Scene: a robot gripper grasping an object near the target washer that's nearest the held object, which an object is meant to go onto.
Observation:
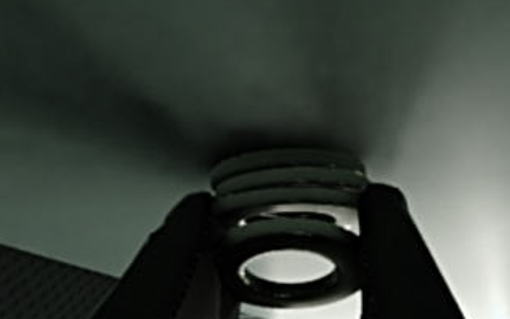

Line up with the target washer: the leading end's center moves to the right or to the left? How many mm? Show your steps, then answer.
Leading end at [290, 261], target washer at [290, 223]
Gap along the axis ≈ 4.7 mm
Pushed straight on, it lands at [289, 222]
Its miss has a component of 0.2 px to the left
Scale that way ≈ 8.2 px/mm
Offset = 0.2 / 8.2 = 0.0 mm
Answer: 0.0 mm

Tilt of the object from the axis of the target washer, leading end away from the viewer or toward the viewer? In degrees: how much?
20 degrees away
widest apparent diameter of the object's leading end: 166 px
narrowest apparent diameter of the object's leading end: 80 px
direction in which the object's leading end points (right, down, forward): [-0.03, -0.74, 0.67]
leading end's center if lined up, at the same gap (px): [290, 261]
